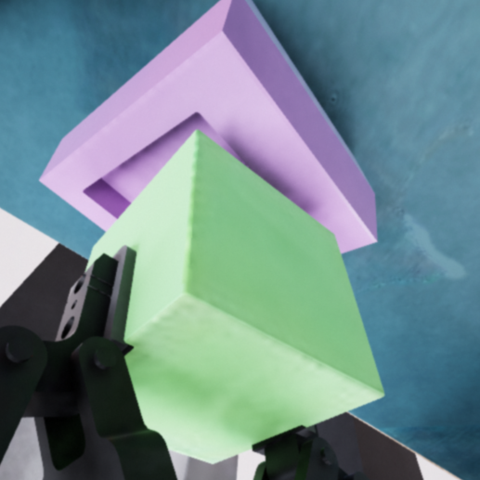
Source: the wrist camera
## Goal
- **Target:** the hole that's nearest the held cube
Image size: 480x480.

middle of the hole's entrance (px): [191, 209]
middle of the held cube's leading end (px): [210, 240]
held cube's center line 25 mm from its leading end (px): [208, 286]
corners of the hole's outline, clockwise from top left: [81, 191], [199, 108], [304, 229], [186, 274]
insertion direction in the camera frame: [0.18, -0.82, 0.55]
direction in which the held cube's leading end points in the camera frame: [0.04, -0.74, 0.67]
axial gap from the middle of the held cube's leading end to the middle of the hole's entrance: 0.022 m
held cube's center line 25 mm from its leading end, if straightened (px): [198, 292]
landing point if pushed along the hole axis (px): [219, 202]
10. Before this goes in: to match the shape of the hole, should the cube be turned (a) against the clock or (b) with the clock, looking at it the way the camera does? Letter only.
b
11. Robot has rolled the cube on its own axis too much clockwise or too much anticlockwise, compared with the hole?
anticlockwise
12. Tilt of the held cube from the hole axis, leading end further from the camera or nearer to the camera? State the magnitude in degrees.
10 degrees further
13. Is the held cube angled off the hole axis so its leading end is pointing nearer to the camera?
no
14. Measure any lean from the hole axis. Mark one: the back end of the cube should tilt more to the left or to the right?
left
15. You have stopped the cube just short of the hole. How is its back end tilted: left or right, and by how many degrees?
Right, 6°
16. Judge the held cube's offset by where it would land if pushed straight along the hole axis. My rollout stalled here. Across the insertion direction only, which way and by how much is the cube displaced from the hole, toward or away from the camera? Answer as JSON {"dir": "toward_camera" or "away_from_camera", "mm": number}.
{"dir": "toward_camera", "mm": 9}
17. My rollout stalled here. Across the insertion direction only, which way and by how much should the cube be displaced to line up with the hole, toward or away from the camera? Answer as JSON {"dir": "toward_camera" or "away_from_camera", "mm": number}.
{"dir": "away_from_camera", "mm": 9}
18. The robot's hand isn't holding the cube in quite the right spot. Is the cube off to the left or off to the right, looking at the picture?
It's off to the right.
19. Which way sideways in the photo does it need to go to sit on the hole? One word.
left
